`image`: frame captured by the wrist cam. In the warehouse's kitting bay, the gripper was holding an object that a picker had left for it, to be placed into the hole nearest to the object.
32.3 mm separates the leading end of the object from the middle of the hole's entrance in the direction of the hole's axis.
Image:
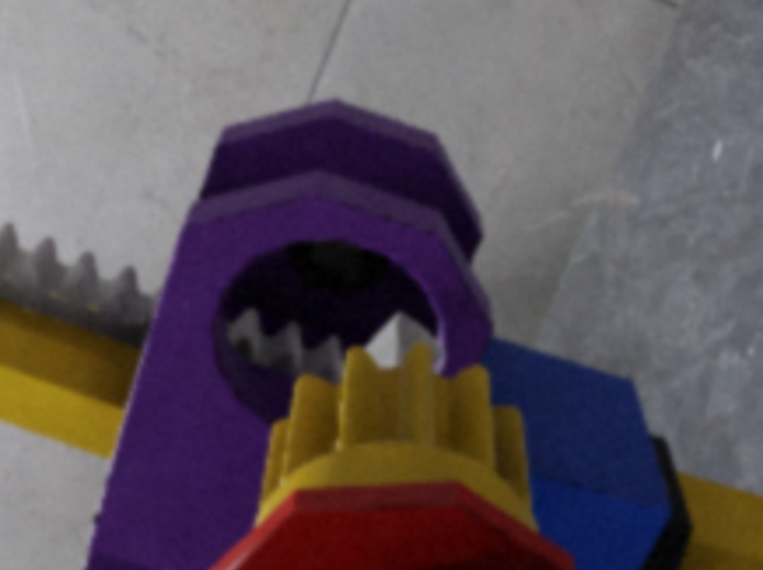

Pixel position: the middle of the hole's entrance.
x=339, y=248
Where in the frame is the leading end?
x=402, y=332
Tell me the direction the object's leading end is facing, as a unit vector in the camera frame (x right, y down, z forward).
[-0.04, -0.43, 0.90]
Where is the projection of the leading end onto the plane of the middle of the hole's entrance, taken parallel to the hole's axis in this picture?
x=402, y=221
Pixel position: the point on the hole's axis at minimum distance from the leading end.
x=327, y=361
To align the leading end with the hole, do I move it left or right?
Left
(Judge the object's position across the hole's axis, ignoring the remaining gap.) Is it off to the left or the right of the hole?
right
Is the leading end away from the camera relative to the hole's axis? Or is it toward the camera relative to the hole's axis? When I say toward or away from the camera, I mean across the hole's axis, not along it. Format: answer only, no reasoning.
Toward
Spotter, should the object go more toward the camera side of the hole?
No
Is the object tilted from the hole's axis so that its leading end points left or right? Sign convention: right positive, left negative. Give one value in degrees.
+1
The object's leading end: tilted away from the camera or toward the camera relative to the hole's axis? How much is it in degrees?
Toward, 3°
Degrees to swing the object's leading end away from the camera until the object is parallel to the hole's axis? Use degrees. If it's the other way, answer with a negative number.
+3
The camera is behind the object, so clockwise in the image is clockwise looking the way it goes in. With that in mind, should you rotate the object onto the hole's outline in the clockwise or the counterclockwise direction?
Rotate it in the counterclockwise direction.
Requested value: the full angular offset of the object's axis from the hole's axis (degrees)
3°
